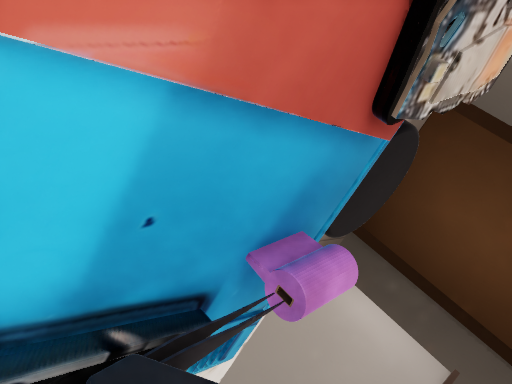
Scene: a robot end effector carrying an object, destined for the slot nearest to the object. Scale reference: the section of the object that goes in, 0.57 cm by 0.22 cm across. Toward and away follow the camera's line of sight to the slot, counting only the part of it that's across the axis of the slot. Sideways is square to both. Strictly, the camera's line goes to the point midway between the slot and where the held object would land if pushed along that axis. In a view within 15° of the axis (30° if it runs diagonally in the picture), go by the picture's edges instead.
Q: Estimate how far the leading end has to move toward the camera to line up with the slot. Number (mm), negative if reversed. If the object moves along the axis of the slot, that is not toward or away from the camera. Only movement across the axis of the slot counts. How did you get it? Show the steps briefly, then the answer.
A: Leading end at [279, 297], slot at [284, 295]
Gap along the axis ≈ 3.1 mm
Pushed straight in, it lands at [284, 294]
Its miss has a component of 1.0 px toward the camera
Scale that way ≈ 1.88 px/mm
Offset = 1.0 / 1.88 = 0.5 mm
So: -0.5
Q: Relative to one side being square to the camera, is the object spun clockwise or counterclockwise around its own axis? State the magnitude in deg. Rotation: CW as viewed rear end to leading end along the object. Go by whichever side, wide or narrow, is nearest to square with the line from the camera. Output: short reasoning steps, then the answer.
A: Across its leading end, its midline runs from [273, 292] to [284, 301]
Square to the camera, that would run from [275, 290] to [282, 303]
So it's rolled about 30° counterclockwise
So: 30 deg counterclockwise
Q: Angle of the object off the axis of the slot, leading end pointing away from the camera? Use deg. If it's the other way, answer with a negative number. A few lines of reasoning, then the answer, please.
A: If it were straight, the object would be seen about 48° from end-on
It's seen about 42° from end-on
Its rear end leans 48 - 42 = 6° toward the camera, so its leading end points away from the camera
So: +6
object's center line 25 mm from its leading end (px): [232, 324]
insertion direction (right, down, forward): [0.69, -0.19, 0.70]
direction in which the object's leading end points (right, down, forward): [0.62, -0.17, 0.76]
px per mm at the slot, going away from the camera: 1.9
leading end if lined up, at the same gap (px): [278, 299]
